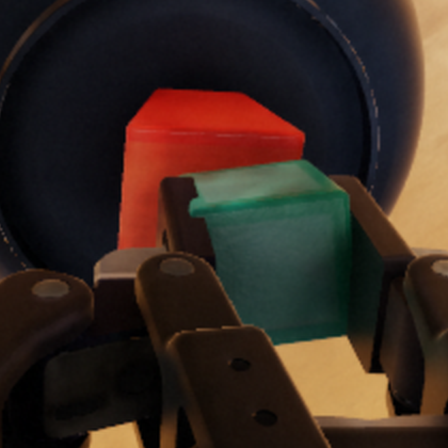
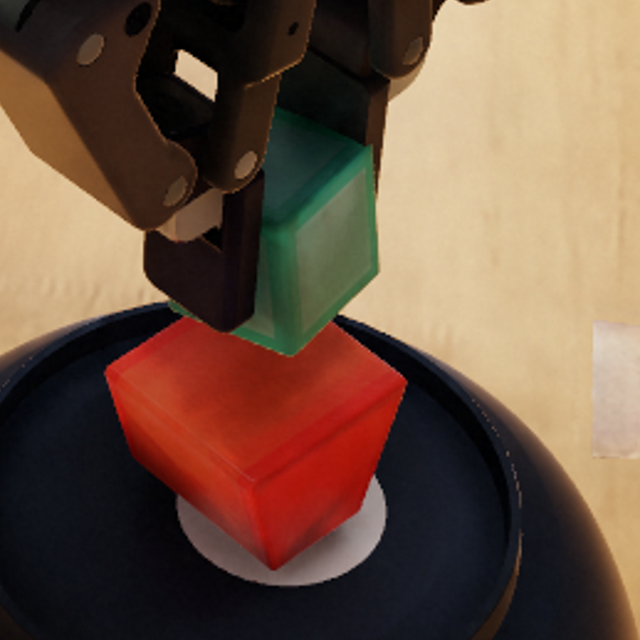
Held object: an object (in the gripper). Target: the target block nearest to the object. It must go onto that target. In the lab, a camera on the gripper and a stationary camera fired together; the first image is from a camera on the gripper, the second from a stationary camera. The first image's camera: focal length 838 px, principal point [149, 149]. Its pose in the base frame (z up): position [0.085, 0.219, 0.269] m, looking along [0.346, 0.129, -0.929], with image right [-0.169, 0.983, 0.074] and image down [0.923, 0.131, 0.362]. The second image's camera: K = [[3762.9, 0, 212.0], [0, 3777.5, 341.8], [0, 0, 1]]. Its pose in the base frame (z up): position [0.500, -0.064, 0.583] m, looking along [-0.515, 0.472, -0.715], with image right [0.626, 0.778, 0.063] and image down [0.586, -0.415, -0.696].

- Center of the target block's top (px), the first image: [209, 209]
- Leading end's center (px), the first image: [246, 228]
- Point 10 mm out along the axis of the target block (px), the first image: [215, 228]
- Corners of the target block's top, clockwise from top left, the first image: [127, 125], [306, 134], [283, 285], [116, 280]
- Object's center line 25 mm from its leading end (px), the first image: [271, 267]
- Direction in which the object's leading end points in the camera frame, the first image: [-0.07, -0.19, 0.98]
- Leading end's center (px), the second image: [275, 292]
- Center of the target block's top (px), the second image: [256, 371]
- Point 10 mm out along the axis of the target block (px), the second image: [260, 332]
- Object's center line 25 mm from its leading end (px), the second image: [265, 179]
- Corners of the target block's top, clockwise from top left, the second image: [102, 365], [260, 263], [410, 377], [252, 486]
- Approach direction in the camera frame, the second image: [-0.06, 0.70, 0.72]
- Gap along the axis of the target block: 14.5 mm
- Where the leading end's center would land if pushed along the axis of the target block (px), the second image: [269, 349]
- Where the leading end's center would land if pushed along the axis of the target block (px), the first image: [234, 199]
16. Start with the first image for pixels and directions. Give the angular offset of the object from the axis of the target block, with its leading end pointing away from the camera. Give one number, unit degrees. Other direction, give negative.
10
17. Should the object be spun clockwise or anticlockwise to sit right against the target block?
clockwise
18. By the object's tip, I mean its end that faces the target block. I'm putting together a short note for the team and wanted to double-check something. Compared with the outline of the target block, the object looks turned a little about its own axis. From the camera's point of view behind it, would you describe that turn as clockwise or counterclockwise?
Counterclockwise
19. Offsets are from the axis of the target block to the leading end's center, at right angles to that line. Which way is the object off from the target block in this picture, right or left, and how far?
Right, 6.2 mm
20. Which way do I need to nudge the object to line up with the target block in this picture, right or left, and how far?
Left, 6.2 mm
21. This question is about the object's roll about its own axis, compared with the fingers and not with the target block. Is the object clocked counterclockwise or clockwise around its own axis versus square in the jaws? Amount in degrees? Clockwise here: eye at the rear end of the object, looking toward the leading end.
Counterclockwise, 8°
